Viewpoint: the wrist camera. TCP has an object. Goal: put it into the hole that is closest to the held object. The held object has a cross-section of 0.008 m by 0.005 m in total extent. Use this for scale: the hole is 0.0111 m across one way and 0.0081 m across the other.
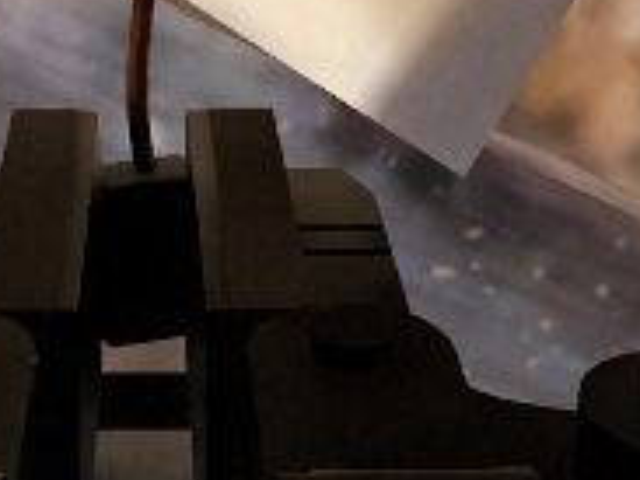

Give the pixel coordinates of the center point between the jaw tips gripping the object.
[143, 261]
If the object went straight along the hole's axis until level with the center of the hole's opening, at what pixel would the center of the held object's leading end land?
[147, 400]
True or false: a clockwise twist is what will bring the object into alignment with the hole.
True
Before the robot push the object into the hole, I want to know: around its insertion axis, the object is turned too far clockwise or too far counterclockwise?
Too far counterclockwise
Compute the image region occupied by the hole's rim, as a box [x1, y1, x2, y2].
[63, 371, 201, 430]
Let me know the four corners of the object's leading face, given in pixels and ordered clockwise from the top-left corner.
[90, 322], [182, 308], [202, 335], [108, 350]
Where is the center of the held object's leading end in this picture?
[146, 329]
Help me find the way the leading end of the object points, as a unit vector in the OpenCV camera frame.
[0.00, 0.96, 0.28]
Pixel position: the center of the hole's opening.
[133, 400]
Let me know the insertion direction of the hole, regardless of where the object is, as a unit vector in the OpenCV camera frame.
[0.01, 0.93, 0.36]
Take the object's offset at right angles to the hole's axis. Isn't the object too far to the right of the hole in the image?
Yes
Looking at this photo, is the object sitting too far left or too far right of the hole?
It's sitting too far right.
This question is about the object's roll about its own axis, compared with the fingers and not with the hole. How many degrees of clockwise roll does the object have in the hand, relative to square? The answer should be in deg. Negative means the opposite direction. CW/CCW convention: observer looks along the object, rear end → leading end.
-18
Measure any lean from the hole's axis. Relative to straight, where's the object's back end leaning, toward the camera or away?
It's leaning away from the camera.
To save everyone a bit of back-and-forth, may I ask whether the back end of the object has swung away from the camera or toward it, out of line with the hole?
Away
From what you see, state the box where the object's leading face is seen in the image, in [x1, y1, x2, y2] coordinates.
[90, 308, 202, 350]
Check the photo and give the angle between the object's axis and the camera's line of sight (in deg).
62 degrees
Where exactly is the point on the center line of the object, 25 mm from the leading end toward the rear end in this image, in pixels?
[145, 37]
